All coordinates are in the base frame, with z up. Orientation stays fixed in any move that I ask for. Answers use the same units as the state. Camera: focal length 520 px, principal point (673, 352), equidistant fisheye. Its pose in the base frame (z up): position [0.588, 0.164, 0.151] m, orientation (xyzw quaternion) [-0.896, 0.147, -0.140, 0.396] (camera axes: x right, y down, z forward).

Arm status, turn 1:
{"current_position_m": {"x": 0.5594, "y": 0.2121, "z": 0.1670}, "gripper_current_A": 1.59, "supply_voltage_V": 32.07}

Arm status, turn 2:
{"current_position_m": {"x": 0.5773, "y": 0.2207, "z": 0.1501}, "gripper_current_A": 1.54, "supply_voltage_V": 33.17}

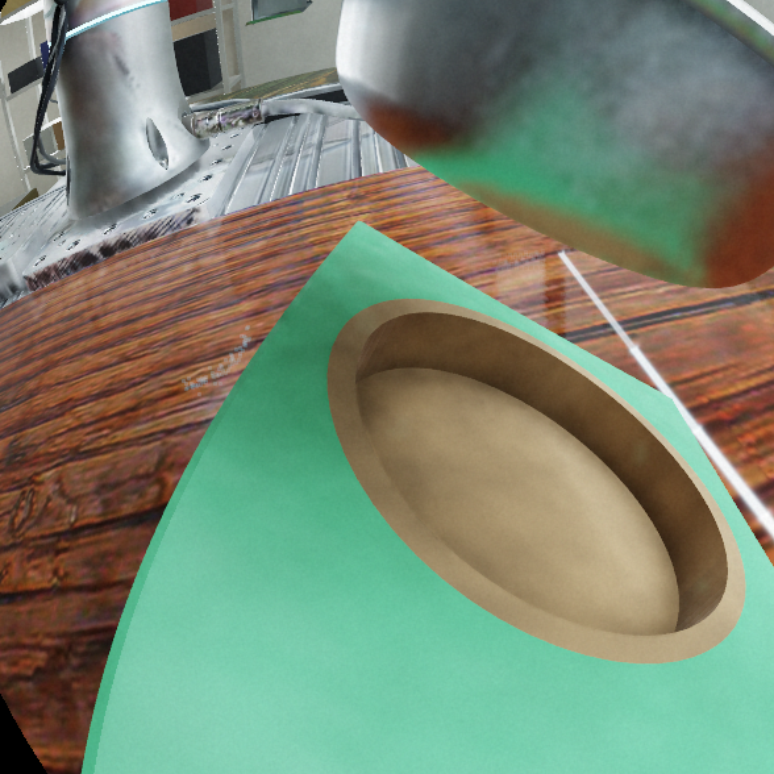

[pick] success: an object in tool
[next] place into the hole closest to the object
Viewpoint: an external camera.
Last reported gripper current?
1.54 A
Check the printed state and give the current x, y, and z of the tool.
{"x": 0.5773, "y": 0.2207, "z": 0.1501}
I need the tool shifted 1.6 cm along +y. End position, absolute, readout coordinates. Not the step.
{"x": 0.5773, "y": 0.2367, "z": 0.1501}
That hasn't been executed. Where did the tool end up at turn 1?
{"x": 0.5594, "y": 0.2121, "z": 0.1670}
